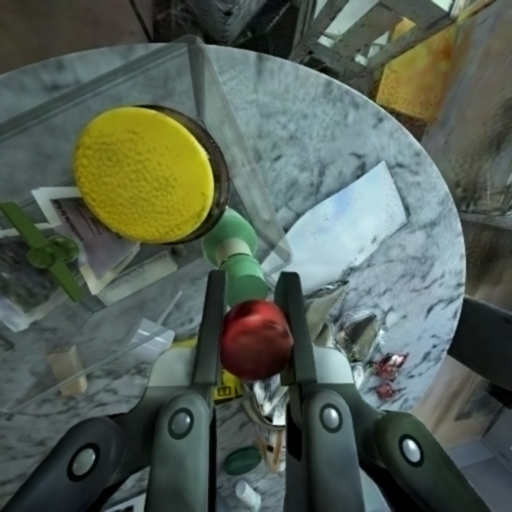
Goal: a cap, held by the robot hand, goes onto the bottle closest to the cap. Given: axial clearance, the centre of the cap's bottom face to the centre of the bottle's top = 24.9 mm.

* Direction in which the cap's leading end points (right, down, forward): [-0.04, -0.35, 0.94]
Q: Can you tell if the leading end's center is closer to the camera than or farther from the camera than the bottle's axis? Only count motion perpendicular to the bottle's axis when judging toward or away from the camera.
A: Closer
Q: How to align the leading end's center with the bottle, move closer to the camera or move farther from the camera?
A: Farther
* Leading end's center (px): (254, 326)
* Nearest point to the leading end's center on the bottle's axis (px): (259, 328)
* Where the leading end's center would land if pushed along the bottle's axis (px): (243, 292)
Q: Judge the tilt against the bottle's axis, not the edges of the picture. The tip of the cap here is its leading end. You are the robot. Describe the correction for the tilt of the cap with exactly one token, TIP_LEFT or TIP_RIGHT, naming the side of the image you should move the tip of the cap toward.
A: TIP_LEFT
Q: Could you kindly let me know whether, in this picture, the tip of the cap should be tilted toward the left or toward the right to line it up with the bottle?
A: The tip should be tilted toward the left.
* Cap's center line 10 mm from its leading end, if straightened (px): (261, 346)
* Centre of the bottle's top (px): (247, 294)
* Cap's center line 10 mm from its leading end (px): (255, 347)
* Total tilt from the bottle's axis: 11°
